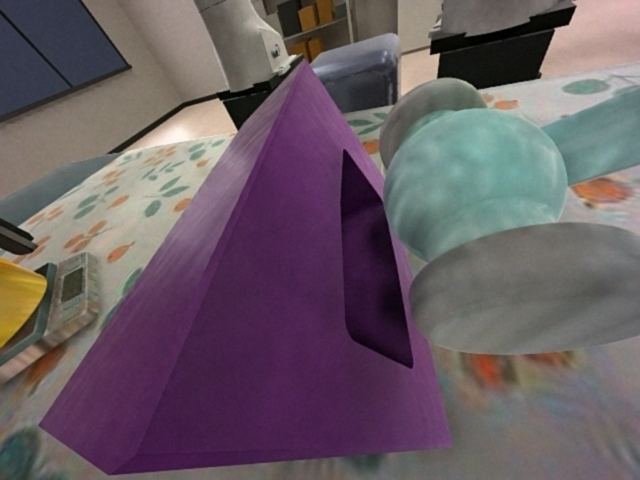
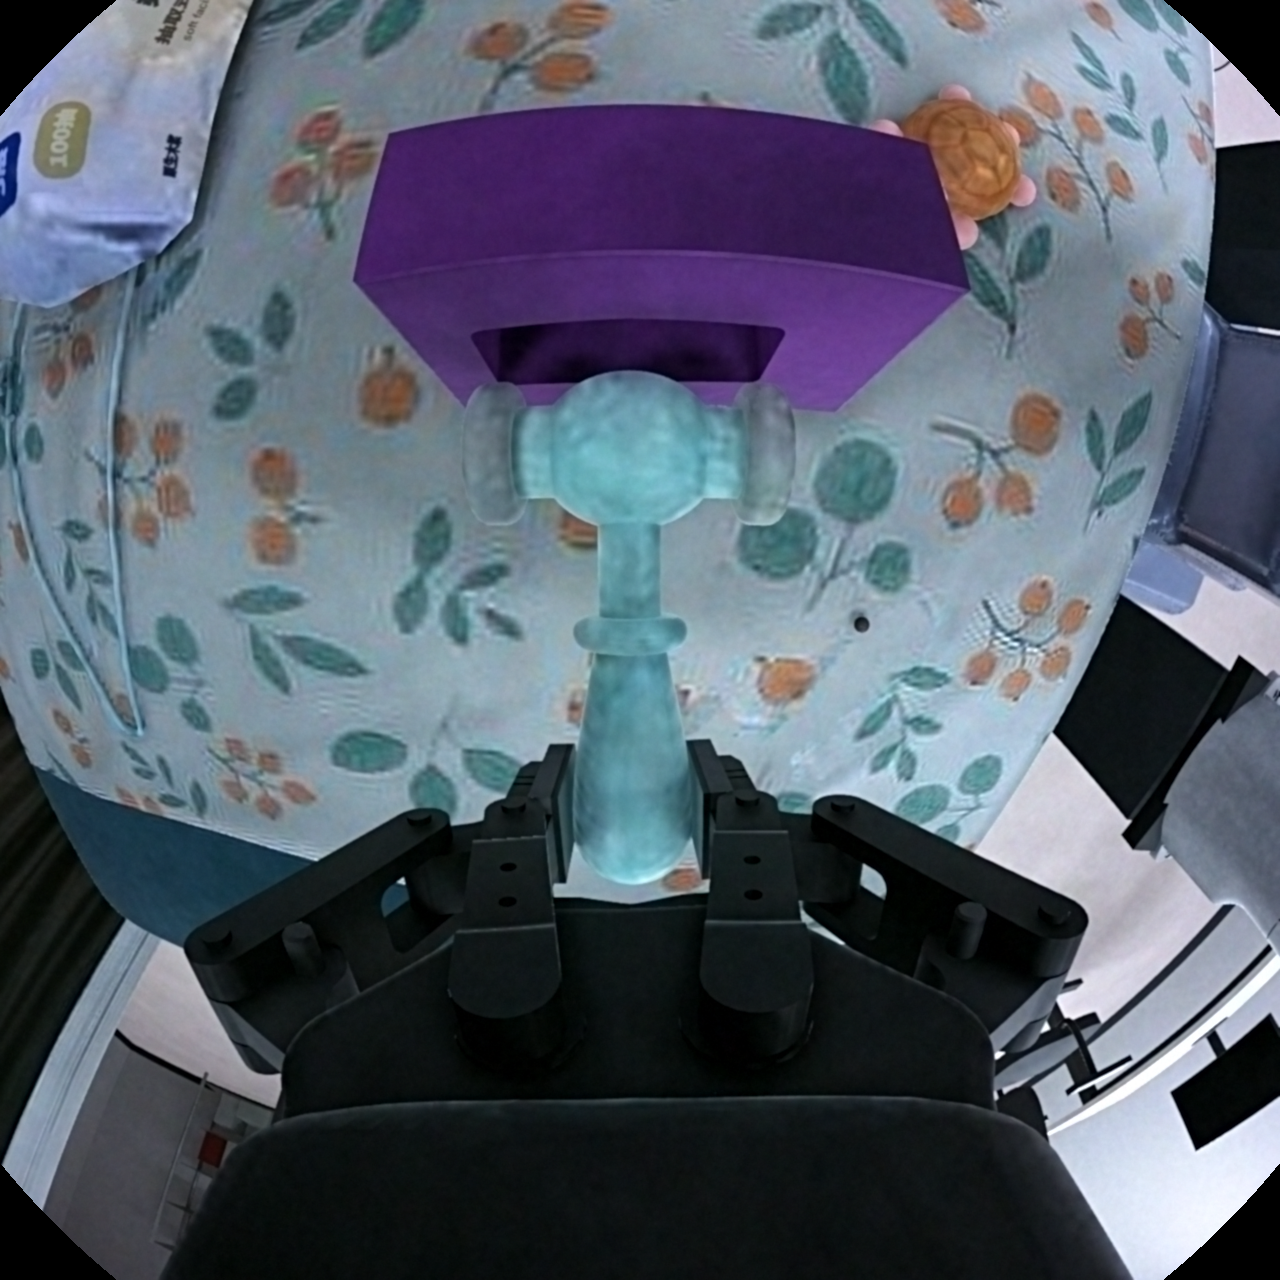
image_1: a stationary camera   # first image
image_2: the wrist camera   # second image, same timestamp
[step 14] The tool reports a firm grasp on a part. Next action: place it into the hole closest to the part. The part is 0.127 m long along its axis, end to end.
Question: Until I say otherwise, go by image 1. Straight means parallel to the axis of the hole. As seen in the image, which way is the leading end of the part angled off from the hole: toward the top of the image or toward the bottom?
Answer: top
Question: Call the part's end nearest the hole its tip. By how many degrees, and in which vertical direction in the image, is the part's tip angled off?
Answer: 4.0° up
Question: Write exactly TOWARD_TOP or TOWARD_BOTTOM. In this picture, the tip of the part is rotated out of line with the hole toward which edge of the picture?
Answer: TOWARD_TOP
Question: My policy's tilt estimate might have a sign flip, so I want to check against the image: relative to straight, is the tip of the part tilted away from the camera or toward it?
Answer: The tip is tilted toward the camera.
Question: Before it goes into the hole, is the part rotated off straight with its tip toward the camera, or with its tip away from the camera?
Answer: It's rotated with its tip toward the camera.
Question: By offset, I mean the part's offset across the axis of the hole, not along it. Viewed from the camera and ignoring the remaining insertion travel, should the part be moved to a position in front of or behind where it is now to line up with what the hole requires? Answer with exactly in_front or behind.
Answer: behind
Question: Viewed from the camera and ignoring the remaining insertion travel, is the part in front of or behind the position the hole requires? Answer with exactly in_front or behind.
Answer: in_front
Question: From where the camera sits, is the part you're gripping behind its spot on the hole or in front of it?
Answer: In front
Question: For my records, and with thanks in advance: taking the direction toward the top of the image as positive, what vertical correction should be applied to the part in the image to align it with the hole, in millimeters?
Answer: -4.1 mm
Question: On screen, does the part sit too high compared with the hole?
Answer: Yes
